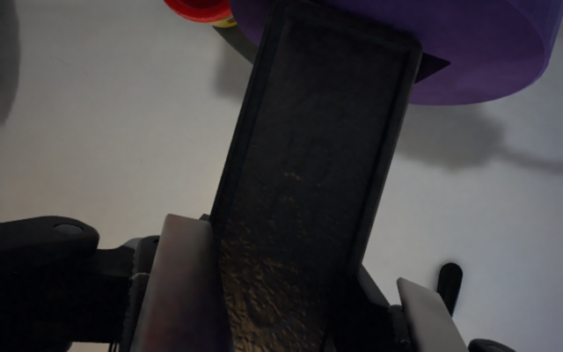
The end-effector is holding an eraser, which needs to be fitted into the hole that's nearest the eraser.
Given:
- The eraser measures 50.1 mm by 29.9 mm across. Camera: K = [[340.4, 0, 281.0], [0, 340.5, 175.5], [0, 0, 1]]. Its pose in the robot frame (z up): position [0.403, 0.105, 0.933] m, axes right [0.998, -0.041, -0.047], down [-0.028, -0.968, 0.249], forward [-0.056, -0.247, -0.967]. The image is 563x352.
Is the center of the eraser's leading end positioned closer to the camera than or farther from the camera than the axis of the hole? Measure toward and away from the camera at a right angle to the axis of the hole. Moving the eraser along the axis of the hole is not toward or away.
Closer

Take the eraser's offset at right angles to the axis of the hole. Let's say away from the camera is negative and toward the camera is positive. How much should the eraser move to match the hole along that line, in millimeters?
-13.9 mm

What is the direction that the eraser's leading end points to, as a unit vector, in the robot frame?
[0.31, 0.92, -0.25]

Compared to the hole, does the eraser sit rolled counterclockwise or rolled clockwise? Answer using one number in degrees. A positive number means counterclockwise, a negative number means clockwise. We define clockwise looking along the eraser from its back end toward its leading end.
-1

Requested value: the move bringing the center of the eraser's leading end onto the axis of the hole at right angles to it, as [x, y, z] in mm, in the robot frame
[12.0, -7.5, -11.9]

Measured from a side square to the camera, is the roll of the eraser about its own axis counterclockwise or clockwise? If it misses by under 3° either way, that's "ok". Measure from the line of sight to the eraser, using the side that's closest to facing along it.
Clockwise

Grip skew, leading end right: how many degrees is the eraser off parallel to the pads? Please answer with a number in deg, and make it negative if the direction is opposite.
-1

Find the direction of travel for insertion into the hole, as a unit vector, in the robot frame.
[0.32, 0.91, -0.25]

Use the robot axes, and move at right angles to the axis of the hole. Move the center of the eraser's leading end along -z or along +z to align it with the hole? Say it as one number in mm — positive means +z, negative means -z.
-11.9

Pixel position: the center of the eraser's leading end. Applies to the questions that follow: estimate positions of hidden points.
(341, 32)

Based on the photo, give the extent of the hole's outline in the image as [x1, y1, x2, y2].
[301, 14, 453, 85]

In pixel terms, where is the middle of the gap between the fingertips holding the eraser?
(274, 261)

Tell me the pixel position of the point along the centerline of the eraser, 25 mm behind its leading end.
(321, 101)

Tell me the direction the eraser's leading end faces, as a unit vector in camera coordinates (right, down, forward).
[0.28, -0.96, 0.00]

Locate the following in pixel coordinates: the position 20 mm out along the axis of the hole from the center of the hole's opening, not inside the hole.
(354, 104)

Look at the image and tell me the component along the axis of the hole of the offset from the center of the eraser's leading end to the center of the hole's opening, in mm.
0.8

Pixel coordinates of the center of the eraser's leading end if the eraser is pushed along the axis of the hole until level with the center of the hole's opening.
(342, 30)
